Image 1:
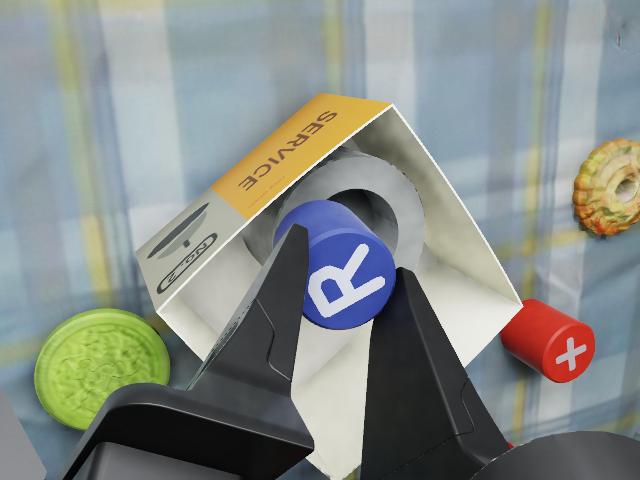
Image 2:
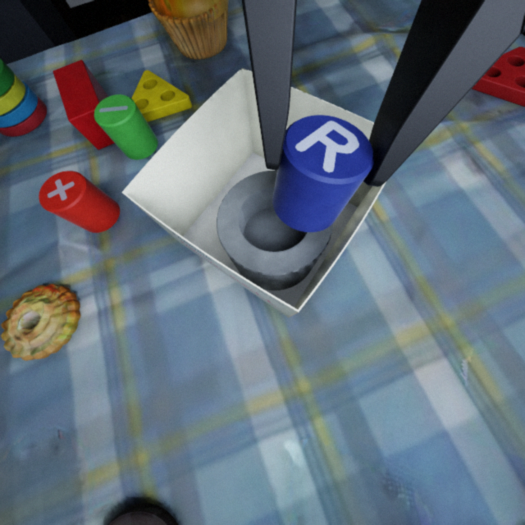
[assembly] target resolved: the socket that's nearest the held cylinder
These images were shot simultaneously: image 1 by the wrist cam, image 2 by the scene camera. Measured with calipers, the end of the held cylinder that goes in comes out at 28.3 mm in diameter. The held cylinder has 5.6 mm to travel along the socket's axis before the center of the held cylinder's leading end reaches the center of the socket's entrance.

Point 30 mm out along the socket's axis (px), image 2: (273, 171)
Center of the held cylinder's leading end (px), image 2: (305, 204)
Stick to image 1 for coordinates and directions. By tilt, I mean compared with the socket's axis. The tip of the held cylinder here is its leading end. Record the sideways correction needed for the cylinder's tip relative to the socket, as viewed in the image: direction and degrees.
Left, 9°
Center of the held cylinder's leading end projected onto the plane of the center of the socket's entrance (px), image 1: (312, 239)
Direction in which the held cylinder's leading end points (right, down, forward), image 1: [-0.22, -0.32, 0.92]
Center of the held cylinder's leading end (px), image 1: (319, 244)
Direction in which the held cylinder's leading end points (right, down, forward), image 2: [-0.07, 0.37, 0.93]
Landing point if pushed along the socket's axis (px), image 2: (303, 211)
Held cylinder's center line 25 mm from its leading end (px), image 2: (325, 155)
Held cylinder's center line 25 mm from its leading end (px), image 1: (340, 276)
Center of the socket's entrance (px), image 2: (273, 218)
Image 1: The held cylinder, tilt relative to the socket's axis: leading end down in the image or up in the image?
Up
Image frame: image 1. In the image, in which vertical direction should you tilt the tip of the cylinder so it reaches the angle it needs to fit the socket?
Down
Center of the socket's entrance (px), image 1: (352, 239)
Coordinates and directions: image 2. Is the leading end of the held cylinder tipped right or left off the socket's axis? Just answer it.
Left
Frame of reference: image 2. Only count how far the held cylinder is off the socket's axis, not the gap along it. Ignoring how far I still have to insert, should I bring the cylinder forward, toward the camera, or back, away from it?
I should bring it forward.
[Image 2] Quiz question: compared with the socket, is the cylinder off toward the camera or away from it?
Away from it
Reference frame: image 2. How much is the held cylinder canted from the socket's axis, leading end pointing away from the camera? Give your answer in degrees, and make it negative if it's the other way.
-6
